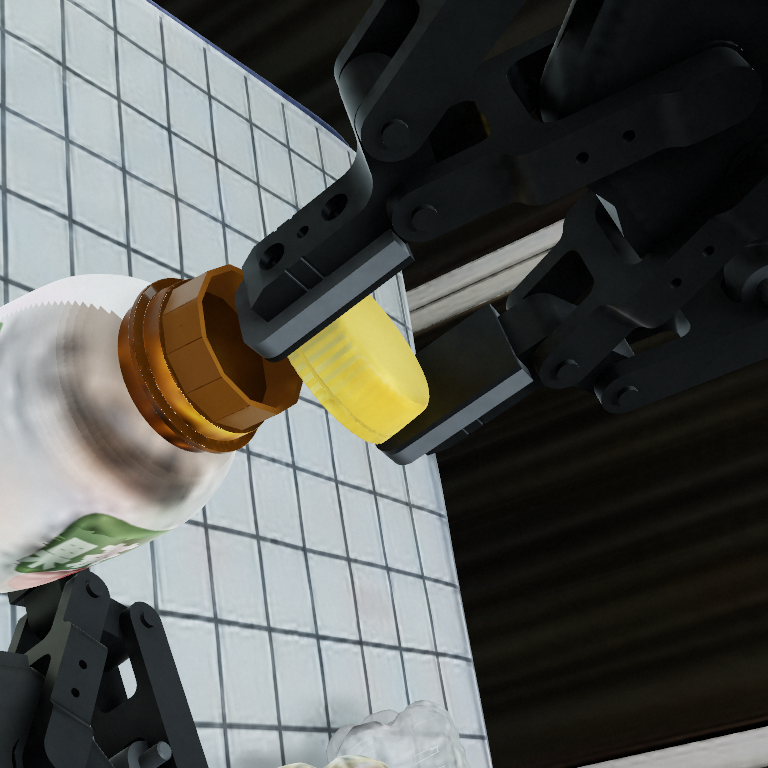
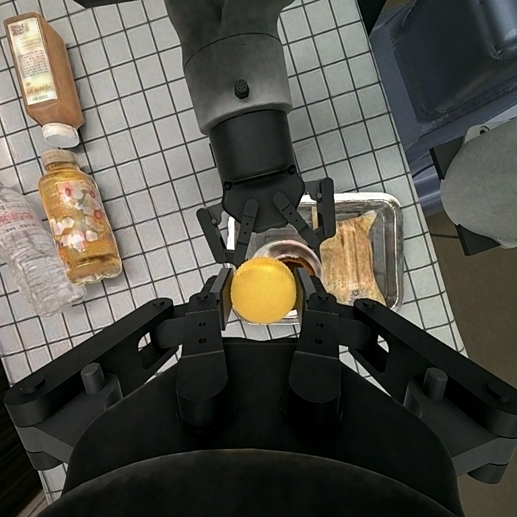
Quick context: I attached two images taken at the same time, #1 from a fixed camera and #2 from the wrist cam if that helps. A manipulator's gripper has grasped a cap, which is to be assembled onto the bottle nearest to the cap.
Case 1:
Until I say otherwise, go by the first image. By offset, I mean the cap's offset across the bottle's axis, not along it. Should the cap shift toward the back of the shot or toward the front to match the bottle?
Toward the front
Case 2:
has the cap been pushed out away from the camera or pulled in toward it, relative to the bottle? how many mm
pushed out away from the camera, 11.5 mm
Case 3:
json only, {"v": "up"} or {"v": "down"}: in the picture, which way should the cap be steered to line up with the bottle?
{"v": "up"}
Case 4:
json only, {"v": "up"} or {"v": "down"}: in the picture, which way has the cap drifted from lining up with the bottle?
{"v": "down"}
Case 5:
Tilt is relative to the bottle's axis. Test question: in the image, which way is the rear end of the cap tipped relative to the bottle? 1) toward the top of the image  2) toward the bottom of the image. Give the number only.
1
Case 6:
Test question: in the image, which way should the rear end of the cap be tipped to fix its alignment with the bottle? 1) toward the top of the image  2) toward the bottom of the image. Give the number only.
2
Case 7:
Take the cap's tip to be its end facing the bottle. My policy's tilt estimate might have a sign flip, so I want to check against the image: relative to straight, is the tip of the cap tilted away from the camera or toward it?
The tip is tilted toward the camera.
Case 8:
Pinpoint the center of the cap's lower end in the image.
(329, 369)
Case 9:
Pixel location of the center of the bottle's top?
(253, 338)
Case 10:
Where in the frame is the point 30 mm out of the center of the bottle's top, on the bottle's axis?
(367, 282)
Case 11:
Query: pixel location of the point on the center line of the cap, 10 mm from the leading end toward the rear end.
(364, 342)
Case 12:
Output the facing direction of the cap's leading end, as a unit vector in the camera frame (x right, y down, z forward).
[-0.78, 0.57, 0.26]
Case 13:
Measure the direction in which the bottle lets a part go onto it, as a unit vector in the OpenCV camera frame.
[-0.81, 0.35, 0.47]
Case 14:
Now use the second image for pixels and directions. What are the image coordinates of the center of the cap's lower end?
(263, 286)
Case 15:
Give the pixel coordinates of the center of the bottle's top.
(290, 285)
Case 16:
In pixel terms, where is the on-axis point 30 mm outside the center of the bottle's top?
(295, 292)
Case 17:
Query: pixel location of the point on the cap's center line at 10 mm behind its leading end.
(263, 293)
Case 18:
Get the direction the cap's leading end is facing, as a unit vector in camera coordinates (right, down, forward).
[0.03, -0.34, 0.94]
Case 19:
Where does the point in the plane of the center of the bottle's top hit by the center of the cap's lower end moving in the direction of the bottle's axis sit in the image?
(263, 284)
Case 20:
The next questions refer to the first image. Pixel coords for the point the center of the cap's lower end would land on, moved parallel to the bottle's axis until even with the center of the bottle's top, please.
(305, 380)
